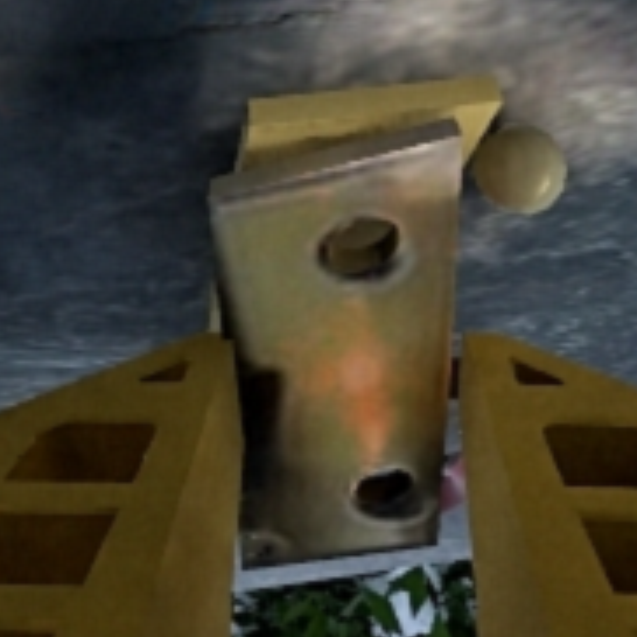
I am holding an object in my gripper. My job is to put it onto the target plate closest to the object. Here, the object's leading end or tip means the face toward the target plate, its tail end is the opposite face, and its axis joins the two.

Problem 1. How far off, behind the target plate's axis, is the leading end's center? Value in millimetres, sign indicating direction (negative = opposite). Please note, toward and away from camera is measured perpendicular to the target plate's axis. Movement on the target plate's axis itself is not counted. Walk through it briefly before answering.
Leading end at (333, 364), target plate at (320, 250)
Gap along the axis ≈ 15.3 mm
Pushed straight on, it lands at (319, 249)
Its miss has a component of 1.3 px toward the viewer
Scale that way ≈ 3.05 px/mm
Offset = 1.3 / 3.05 = 0.4 mm
=> -0.4
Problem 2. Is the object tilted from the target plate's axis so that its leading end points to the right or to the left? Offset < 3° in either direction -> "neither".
neither
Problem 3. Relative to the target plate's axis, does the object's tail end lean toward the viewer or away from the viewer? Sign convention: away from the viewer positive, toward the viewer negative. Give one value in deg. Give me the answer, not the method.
-26
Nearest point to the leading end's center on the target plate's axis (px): (334, 365)
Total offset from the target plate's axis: 0.4 mm
